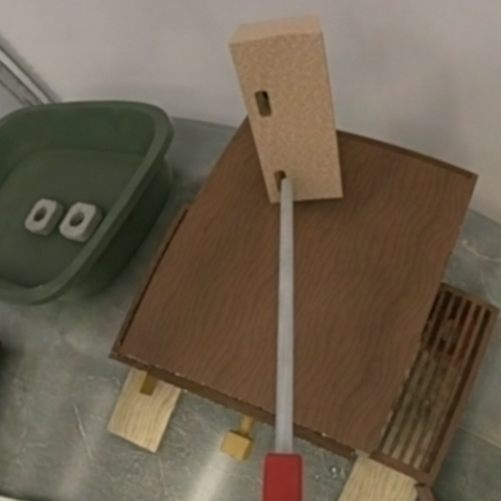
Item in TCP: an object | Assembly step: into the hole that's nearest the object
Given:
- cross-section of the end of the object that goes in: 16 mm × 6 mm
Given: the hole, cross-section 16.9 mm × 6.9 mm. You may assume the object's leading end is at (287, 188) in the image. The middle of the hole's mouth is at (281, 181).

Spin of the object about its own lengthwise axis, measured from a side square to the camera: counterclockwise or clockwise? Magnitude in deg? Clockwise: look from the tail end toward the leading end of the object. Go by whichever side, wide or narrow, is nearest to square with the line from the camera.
counterclockwise, 1 deg

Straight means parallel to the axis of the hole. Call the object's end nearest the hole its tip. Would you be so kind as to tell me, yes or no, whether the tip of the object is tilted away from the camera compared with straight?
No

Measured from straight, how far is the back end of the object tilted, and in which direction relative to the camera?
2°, away from the camera

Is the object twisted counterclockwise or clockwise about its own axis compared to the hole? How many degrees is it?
clockwise, 9 deg

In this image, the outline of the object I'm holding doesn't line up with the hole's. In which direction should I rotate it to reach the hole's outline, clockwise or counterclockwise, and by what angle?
Counterclockwise, 9°.

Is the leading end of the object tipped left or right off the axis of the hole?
left

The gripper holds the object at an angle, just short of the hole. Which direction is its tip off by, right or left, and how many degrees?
Left, 2 degrees
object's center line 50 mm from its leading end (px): (286, 242)
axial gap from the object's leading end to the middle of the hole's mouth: 12.1 mm
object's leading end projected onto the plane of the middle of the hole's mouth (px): (287, 178)
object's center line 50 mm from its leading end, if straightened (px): (283, 240)
